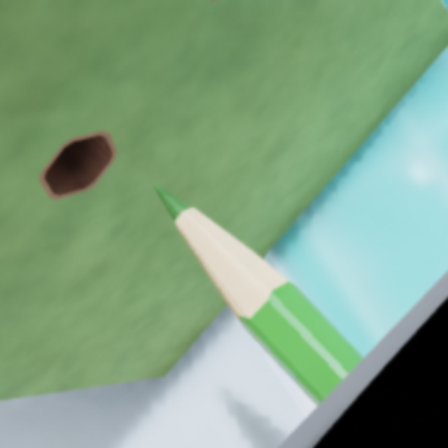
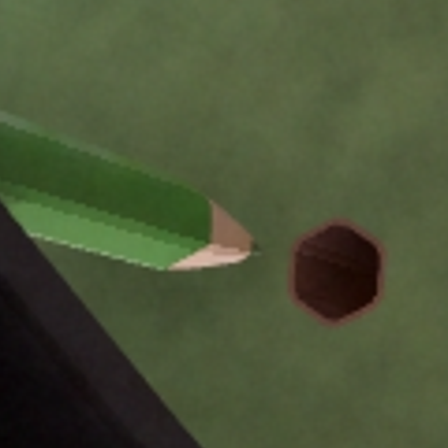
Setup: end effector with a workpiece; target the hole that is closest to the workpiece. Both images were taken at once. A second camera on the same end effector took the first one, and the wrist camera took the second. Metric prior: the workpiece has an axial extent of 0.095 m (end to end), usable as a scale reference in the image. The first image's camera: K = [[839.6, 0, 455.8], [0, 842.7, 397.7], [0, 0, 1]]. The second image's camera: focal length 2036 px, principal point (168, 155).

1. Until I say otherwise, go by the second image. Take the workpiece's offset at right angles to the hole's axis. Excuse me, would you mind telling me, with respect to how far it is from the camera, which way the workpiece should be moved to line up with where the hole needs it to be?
Nearer the camera
